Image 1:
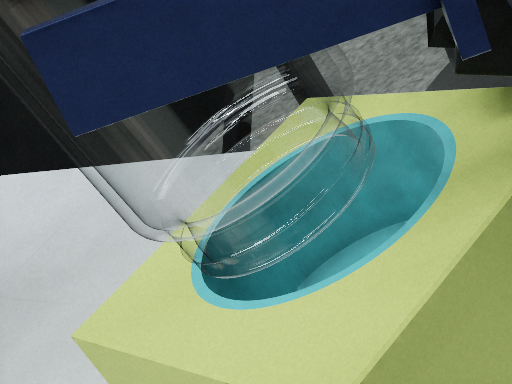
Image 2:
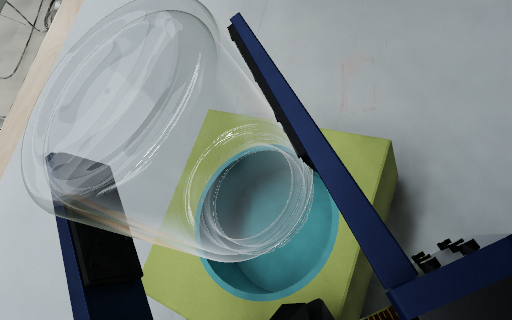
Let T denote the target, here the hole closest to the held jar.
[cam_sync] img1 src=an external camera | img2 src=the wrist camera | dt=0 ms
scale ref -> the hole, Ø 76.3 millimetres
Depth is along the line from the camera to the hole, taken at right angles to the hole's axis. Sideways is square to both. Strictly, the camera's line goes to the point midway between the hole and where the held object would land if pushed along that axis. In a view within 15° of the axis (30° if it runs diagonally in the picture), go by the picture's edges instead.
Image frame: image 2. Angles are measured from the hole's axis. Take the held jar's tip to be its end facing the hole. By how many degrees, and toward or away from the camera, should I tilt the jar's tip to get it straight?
4.1 degrees, away from the camera.
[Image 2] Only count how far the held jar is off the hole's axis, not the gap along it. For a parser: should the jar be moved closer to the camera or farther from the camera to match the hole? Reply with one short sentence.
It should be moved closer to the camera.
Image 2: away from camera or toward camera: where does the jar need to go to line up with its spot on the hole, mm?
toward camera, 4.4 mm
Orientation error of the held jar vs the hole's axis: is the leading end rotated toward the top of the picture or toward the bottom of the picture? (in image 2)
down
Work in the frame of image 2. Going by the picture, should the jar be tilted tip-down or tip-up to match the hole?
tip-up
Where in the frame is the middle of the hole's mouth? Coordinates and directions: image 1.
(318, 204)
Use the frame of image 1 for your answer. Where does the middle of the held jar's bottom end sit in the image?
(285, 202)
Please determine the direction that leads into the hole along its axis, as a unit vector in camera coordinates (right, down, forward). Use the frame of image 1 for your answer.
[0.50, 0.76, 0.41]
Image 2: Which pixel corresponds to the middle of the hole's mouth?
(260, 216)
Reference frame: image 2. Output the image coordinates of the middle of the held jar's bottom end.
(259, 196)
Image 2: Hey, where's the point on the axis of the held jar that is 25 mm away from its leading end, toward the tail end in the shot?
(236, 180)
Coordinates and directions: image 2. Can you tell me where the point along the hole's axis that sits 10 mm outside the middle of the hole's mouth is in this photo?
(252, 212)
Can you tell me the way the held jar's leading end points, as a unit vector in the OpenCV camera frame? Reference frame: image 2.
[0.45, 0.40, 0.80]
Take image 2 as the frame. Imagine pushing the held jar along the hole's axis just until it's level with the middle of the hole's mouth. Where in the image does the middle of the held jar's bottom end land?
(261, 198)
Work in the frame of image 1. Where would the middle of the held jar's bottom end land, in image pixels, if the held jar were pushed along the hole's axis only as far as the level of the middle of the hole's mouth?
(290, 210)
